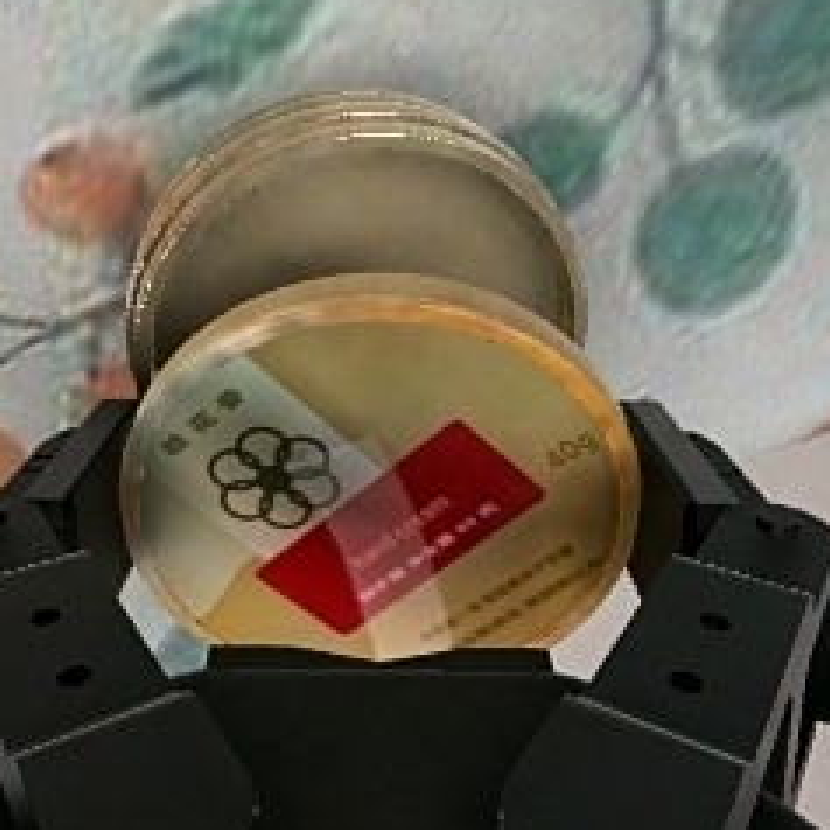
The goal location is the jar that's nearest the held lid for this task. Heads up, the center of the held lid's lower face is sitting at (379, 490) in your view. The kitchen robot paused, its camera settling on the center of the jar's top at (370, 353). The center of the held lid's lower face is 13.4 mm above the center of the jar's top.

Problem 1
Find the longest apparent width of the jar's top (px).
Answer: 465 px
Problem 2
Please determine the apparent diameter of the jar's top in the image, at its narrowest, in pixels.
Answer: 388 px
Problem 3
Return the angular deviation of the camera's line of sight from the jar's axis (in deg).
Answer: 34°
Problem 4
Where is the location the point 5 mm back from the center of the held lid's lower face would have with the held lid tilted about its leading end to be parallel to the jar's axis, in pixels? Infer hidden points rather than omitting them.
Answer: (386, 512)
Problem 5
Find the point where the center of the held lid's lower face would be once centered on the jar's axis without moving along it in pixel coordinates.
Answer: (388, 403)
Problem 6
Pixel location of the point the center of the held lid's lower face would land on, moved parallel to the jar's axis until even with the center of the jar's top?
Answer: (362, 436)
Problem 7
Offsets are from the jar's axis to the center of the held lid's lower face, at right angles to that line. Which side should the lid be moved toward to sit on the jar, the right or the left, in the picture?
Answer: right
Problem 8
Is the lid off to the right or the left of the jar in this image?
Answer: The left
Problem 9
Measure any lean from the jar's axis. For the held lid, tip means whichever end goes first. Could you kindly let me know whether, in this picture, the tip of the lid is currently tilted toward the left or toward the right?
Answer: The tip is tilted toward the right.
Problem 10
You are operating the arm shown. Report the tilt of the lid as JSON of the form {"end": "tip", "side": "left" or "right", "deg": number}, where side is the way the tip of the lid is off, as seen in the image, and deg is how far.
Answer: {"end": "tip", "side": "right", "deg": 11}
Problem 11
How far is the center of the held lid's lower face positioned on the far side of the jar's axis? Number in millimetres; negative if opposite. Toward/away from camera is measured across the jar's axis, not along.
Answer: 15
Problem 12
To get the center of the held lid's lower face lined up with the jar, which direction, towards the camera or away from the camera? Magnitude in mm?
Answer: towards, 15 mm
